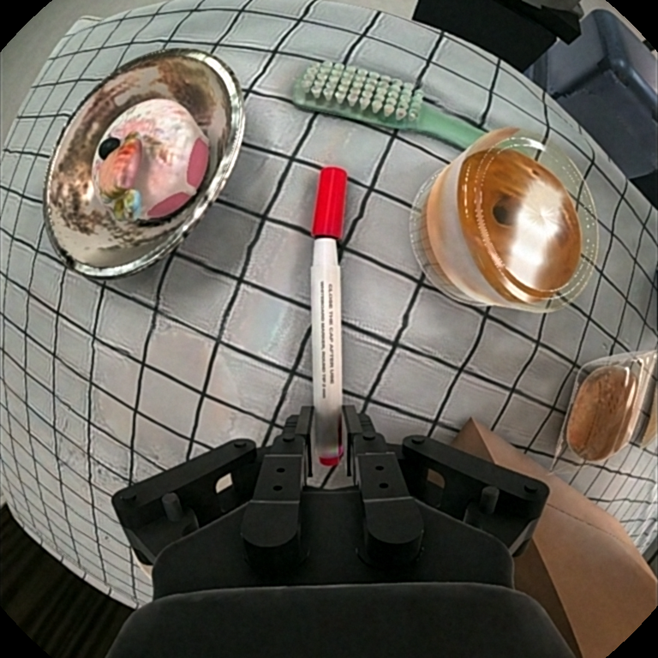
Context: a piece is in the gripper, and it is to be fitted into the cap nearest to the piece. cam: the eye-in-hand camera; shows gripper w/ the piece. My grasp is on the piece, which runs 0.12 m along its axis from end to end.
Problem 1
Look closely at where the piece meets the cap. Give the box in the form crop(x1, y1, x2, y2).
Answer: crop(260, 200, 390, 330)
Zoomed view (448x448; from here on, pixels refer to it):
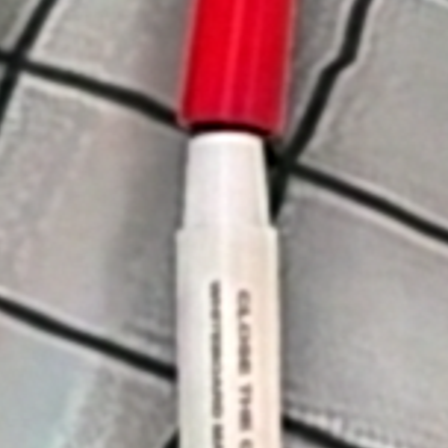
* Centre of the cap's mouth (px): [229, 129]
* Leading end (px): [225, 140]
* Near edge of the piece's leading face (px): [225, 131]
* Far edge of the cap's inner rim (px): [228, 135]
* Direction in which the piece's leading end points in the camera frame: [-0.02, -1.00, -0.04]
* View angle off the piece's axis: 75°
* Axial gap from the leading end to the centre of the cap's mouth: 2 mm
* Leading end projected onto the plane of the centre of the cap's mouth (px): [226, 127]
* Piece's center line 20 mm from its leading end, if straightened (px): [210, 271]

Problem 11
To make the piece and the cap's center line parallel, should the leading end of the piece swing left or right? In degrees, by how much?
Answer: 7° right

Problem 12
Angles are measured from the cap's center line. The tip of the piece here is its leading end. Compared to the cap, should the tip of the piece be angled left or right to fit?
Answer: Right.

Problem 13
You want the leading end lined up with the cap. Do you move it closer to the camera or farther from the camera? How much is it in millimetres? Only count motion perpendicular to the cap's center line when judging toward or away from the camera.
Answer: Unclear from this view: somewhere between 9 mm closer and 4 mm farther. A closer look or another angle would help.
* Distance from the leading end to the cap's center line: 2 mm
